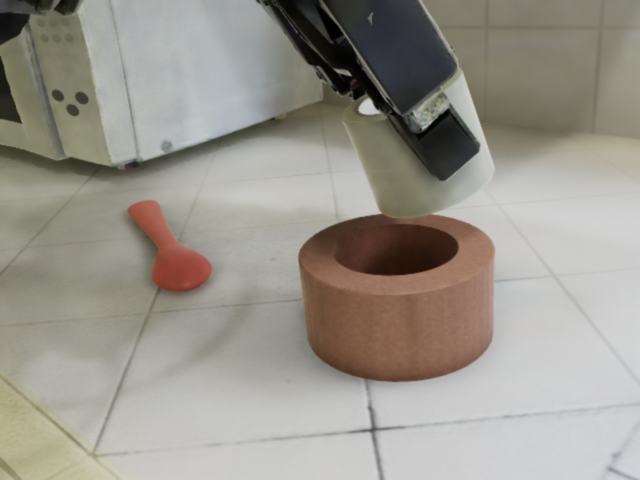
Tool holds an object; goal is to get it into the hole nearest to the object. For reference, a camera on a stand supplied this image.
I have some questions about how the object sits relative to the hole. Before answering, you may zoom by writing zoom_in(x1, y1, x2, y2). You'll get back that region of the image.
zoom_in(270, 60, 630, 420)
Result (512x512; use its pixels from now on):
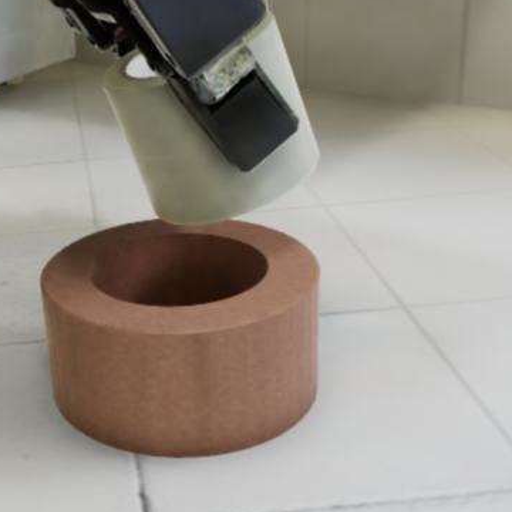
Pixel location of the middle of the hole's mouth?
[177, 266]
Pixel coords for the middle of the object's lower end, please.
[234, 180]
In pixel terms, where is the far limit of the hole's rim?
[178, 232]
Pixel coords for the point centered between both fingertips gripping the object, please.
[237, 138]
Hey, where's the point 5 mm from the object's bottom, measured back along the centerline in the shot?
[229, 167]
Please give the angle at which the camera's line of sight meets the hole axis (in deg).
66 degrees
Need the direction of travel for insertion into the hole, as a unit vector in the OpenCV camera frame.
[0.09, 0.91, 0.39]
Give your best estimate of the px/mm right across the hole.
3.1
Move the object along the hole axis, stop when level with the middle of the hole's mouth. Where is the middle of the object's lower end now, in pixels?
[235, 239]
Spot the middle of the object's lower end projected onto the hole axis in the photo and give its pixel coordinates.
[174, 205]
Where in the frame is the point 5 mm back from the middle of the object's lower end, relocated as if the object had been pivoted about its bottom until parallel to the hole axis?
[234, 166]
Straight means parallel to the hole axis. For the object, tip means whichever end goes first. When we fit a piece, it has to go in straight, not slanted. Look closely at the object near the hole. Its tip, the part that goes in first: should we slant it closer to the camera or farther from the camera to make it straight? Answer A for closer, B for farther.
A
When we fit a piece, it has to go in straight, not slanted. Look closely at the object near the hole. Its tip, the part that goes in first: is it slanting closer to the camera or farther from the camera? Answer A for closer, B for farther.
B
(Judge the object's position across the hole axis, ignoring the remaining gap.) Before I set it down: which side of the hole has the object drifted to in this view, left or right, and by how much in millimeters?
Right, 19.6 millimeters
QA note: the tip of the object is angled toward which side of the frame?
Right
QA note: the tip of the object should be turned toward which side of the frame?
Left
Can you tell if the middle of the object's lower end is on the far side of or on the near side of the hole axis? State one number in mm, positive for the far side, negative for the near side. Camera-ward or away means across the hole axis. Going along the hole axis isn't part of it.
+20.6
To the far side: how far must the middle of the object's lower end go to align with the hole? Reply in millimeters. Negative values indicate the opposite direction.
-20.6
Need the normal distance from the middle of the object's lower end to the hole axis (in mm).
28.4 mm
